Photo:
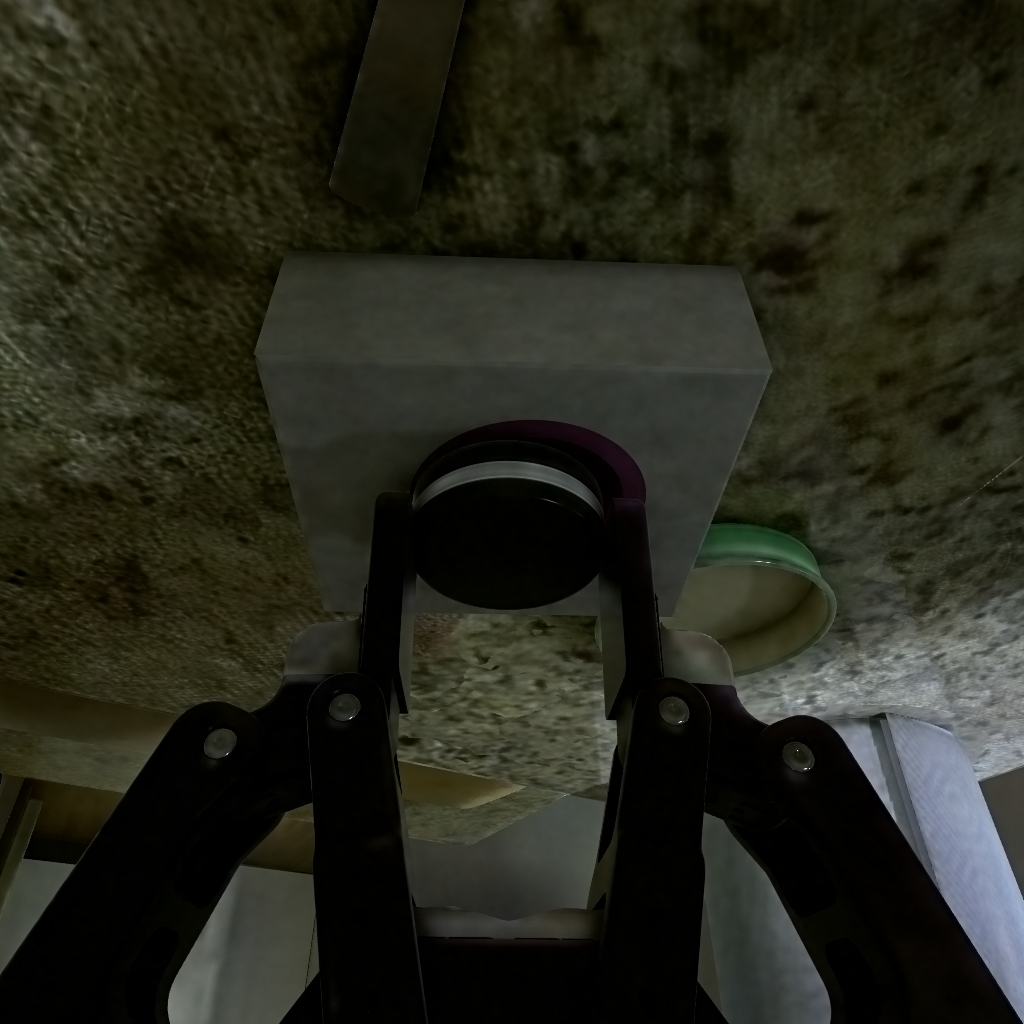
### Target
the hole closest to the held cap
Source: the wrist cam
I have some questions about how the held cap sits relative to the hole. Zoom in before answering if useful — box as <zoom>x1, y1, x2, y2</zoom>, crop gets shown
<zoom>280, 210, 760, 690</zoom>
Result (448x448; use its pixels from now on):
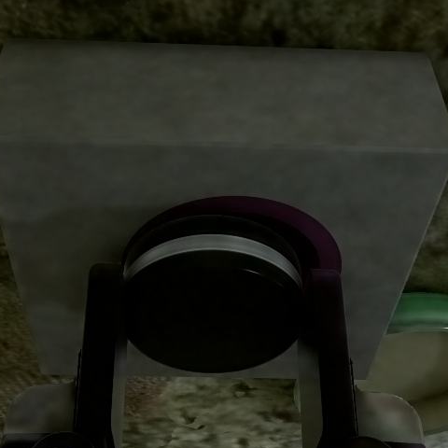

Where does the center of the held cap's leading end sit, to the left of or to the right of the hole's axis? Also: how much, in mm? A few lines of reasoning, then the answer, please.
Leading end at [212, 275], hole at [231, 274]
Gap along the axis ≈ 2.4 mm
Pushed straight in, it lands at [212, 267]
Its miss has a component of 18.6 px left
Scale that way ≈ 4.33 px/mm
Offset = 18.6 / 4.33 = 4.3 mm
=> Left, 4.3 mm

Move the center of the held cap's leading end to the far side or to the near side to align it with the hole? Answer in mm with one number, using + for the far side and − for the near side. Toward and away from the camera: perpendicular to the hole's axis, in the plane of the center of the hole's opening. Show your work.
Leading end at [212, 275], hole at [231, 274]
Gap along the axis ≈ 2.4 mm
Pushed straight in, it lands at [212, 267]
Its miss has a component of 7.9 px to the near side
Scale that way ≈ 2.77 px/mm
Offset = 7.9 / 2.77 = 2.9 mm
=> 2.9

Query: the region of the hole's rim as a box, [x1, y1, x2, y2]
[141, 212, 320, 326]

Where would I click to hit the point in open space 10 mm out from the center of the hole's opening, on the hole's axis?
[232, 309]

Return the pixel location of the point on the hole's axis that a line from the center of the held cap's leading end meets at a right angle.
[231, 283]

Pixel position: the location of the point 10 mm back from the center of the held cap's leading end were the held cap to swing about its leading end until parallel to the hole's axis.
[212, 310]
